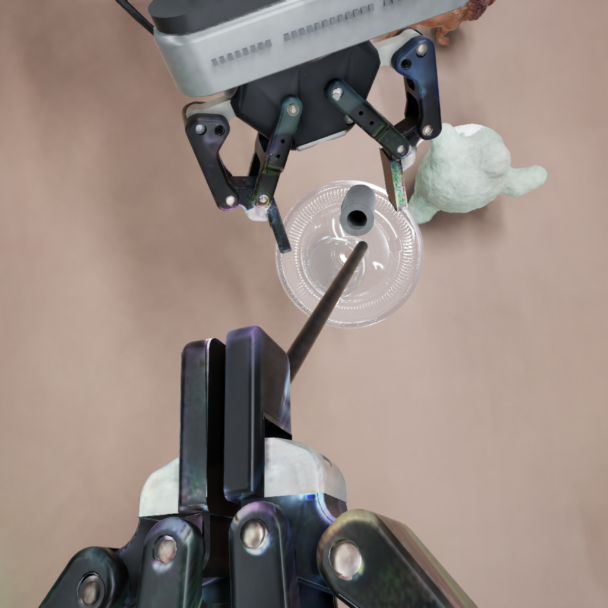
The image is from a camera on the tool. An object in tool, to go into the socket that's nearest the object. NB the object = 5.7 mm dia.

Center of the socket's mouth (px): [356, 220]
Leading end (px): [362, 246]
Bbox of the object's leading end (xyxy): [356, 240, 368, 252]
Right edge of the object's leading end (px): [367, 247]
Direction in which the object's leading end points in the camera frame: [0.24, -0.34, 0.91]
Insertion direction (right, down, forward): [0.13, -0.42, 0.90]
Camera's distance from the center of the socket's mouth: 31.4 cm
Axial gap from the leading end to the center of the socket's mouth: 25 mm
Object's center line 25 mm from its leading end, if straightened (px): [360, 264]
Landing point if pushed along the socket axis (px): [364, 231]
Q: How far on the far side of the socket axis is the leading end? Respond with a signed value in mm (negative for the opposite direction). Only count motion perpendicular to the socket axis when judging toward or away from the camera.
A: 6
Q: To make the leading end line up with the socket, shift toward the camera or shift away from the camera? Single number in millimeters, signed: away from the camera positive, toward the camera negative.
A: -6
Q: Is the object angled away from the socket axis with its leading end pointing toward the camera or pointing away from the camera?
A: Away
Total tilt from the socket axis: 8°
